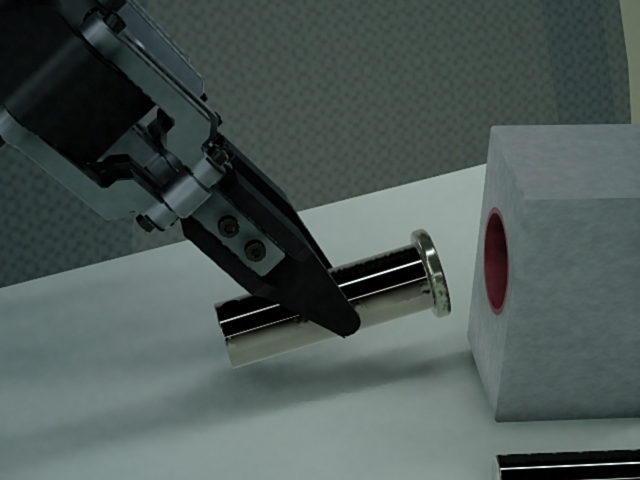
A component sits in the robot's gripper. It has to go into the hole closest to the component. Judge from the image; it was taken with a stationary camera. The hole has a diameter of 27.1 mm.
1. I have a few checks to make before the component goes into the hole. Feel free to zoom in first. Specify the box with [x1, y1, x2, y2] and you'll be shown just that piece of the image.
[180, 70, 570, 460]
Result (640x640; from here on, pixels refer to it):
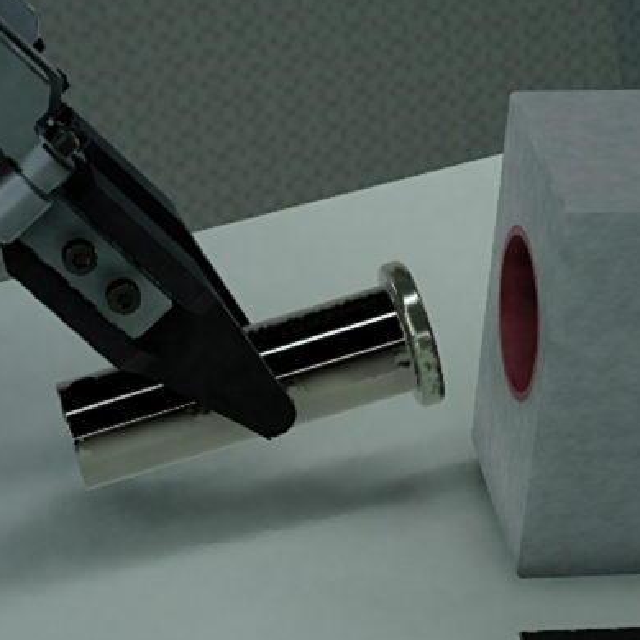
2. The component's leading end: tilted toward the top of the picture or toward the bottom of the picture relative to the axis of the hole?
Up
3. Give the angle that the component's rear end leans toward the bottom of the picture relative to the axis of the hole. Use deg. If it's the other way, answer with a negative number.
15.4
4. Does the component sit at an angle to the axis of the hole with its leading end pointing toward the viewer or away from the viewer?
Toward
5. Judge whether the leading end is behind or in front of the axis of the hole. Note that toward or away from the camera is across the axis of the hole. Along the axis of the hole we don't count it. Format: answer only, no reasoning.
Behind
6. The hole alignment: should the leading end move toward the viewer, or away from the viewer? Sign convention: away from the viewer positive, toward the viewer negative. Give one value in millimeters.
-16.4
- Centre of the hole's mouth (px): [518, 313]
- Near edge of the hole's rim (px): [537, 312]
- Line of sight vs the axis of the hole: 76.6°
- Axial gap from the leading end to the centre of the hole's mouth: 13.5 mm
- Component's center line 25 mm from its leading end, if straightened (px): [282, 333]
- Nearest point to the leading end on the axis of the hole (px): [440, 315]
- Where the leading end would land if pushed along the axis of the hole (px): [496, 328]
